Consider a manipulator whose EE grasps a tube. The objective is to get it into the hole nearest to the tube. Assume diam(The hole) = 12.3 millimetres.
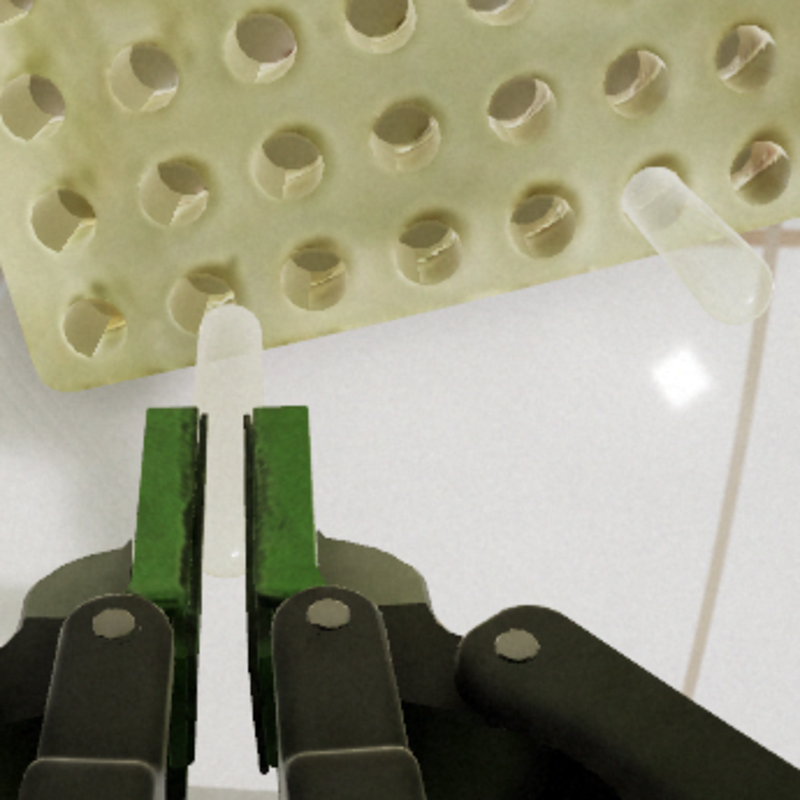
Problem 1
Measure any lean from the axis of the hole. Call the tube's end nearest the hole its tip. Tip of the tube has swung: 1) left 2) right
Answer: 1
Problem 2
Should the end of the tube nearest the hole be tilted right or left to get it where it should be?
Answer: right
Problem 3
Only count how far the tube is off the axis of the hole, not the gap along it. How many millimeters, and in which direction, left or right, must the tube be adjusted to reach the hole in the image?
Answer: 6.1 mm, left
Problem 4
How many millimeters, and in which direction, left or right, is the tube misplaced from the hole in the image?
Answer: 6.1 mm, right
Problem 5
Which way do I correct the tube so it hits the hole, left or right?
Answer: left
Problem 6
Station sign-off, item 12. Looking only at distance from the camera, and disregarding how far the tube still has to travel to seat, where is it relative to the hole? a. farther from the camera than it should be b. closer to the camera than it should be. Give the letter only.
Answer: a
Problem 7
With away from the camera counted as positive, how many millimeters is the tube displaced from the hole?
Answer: 2.5 mm
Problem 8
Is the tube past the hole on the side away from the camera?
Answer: Yes
